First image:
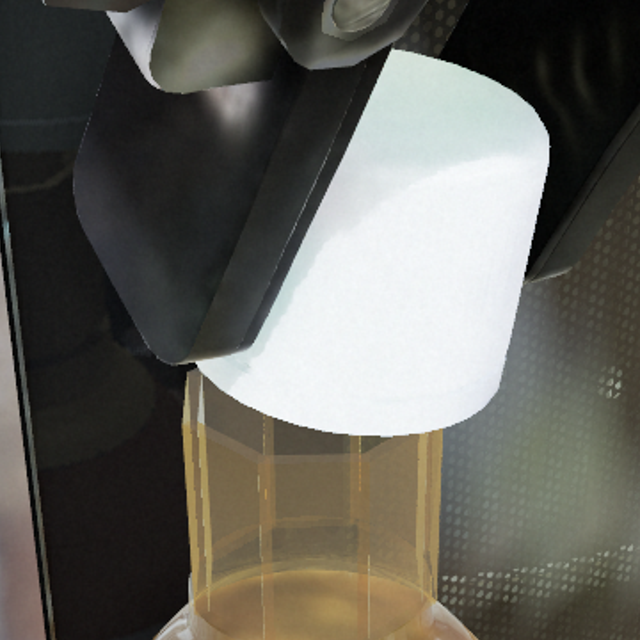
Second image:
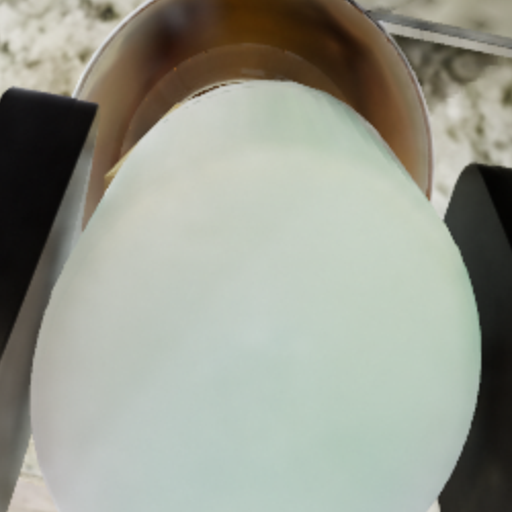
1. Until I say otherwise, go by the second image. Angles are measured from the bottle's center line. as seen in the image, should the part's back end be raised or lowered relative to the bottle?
it should be raised.

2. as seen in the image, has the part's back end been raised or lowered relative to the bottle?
it's been lowered.

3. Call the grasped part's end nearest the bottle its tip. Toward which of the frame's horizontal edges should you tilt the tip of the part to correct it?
Toward the bottom edge

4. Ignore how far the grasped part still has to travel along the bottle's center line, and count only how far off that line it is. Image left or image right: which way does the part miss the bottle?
Image right

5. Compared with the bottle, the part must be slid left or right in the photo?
Left

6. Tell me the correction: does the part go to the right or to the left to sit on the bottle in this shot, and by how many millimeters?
To the left, 3.5 millimeters

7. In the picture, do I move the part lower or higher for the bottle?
Move it higher in the picture.

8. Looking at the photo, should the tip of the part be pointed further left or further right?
It should be pointed further right.
